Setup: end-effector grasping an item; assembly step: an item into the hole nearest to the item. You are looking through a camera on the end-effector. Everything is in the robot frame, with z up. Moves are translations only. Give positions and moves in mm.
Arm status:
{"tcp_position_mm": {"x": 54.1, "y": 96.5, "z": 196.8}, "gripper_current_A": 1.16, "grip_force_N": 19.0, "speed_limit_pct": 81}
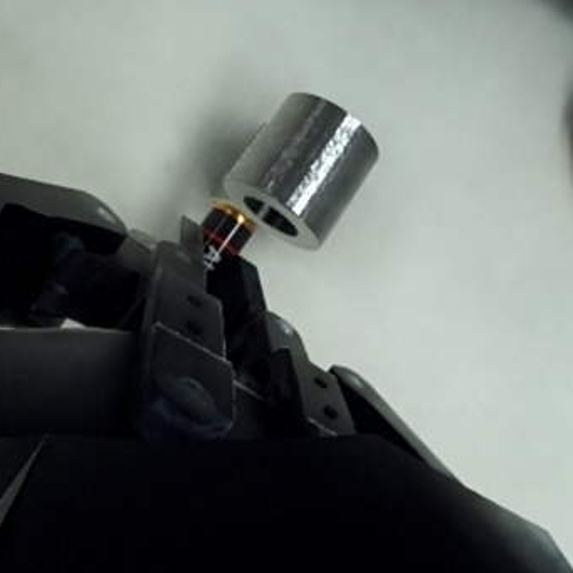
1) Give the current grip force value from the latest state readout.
19.0 N

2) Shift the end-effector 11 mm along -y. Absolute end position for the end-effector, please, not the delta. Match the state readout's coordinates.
{"x": 54.1, "y": 85.5, "z": 196.8}
